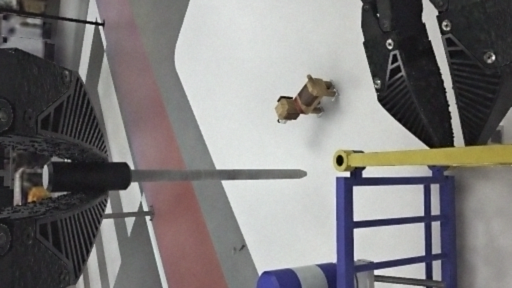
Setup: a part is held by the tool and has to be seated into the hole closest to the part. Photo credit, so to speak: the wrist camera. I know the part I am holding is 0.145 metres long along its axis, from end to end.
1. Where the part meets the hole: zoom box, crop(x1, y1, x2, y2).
crop(270, 110, 380, 220)
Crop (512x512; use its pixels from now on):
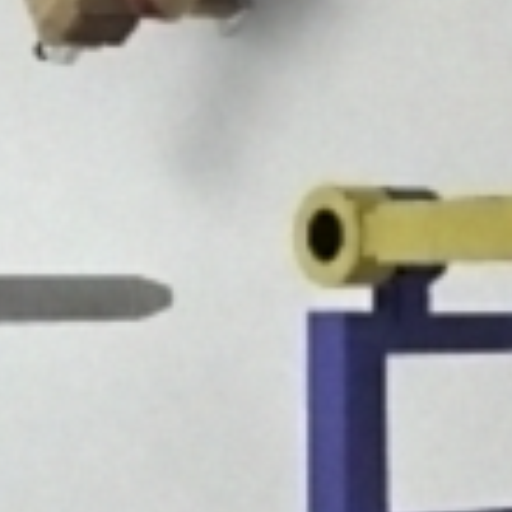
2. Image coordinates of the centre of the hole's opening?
(324, 235)
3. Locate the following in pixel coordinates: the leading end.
(164, 297)
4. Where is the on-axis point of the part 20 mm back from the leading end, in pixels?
(45, 298)
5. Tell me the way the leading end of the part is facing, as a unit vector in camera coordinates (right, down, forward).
[0.80, 0.03, 0.60]
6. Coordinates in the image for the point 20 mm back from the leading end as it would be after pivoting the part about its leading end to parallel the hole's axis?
(34, 298)
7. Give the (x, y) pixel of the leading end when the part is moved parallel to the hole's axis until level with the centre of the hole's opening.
(326, 296)
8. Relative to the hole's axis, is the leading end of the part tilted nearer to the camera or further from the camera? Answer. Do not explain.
Further
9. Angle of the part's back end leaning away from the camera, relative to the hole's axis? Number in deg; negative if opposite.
-6.4
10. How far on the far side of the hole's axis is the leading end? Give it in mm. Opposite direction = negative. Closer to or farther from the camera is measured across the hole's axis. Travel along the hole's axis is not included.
0
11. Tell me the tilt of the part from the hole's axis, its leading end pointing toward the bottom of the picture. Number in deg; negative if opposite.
-0.1
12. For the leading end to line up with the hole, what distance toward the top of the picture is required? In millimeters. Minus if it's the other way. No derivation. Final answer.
8
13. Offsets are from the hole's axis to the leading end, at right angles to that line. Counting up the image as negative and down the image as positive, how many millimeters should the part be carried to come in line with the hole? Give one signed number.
-8 mm
